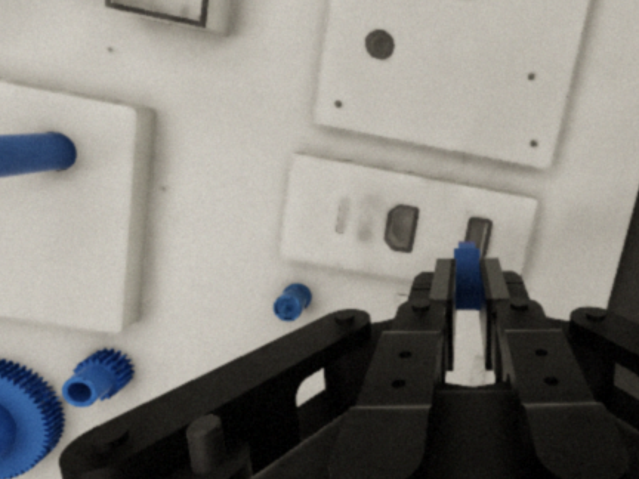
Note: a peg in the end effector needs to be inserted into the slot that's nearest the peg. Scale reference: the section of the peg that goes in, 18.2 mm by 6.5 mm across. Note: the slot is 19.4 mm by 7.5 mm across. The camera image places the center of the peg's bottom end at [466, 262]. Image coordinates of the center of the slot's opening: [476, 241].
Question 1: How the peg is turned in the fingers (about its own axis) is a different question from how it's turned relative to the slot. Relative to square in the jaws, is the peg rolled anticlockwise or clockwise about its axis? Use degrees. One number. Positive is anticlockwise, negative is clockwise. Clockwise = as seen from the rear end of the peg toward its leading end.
0
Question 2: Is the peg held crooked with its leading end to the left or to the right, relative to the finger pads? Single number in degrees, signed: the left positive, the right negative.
0
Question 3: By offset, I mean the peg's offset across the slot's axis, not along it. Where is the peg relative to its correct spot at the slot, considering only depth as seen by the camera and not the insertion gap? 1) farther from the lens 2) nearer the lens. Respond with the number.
2
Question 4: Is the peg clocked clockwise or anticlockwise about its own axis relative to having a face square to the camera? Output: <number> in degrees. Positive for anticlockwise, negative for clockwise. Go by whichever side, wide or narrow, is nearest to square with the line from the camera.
-2
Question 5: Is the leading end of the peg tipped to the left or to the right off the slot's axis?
Right
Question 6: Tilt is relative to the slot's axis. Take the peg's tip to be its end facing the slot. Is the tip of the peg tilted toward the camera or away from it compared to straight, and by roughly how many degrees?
Toward the camera, 7°
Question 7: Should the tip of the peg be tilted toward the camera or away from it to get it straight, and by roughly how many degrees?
Away from the camera, 7°
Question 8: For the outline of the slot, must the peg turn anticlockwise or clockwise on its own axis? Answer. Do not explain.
Clockwise
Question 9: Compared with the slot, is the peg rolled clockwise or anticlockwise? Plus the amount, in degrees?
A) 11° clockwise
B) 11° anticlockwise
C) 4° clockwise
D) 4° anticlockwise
B
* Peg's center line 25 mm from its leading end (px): [467, 295]
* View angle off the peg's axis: 26°
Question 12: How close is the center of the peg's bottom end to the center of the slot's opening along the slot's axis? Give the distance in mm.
Can't tell exactly from this far: about 35 to 58 mm. A closer look would settle it.
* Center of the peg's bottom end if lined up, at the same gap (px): [483, 269]
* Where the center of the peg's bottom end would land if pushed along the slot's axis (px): [463, 235]
